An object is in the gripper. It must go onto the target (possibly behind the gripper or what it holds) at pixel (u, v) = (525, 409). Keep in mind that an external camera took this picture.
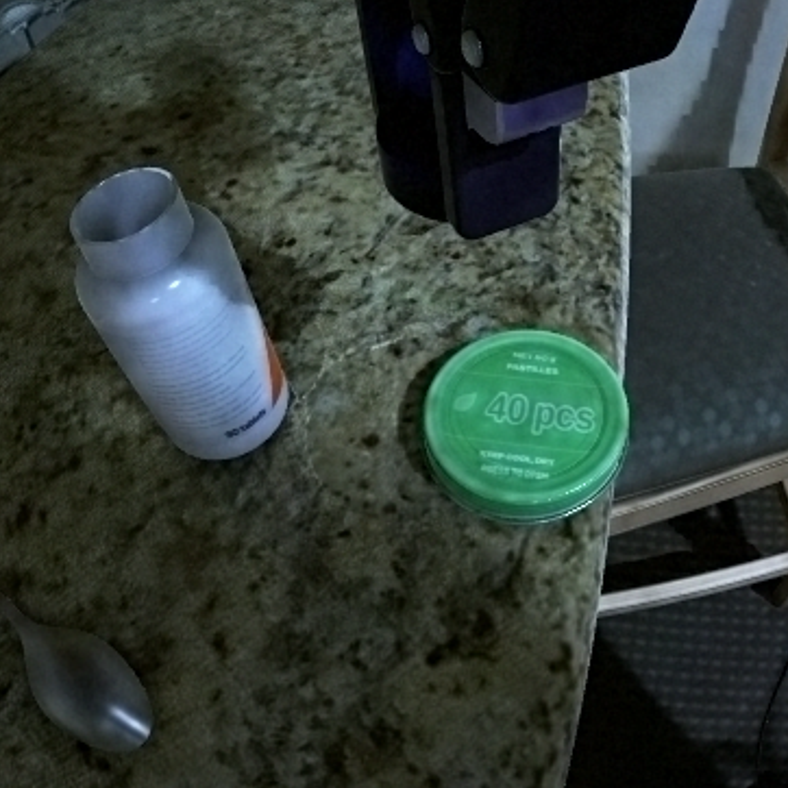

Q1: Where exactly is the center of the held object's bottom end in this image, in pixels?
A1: (471, 165)

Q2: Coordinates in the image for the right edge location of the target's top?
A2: (629, 407)

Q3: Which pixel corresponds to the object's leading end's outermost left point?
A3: (383, 168)

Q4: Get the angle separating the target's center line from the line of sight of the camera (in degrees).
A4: 32

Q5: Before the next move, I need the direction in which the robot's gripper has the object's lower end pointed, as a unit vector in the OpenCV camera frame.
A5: [0.15, 0.72, 0.68]

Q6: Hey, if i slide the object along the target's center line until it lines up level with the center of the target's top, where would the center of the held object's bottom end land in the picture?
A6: (485, 414)

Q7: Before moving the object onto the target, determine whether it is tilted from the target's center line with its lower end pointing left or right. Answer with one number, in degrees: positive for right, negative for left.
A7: 0
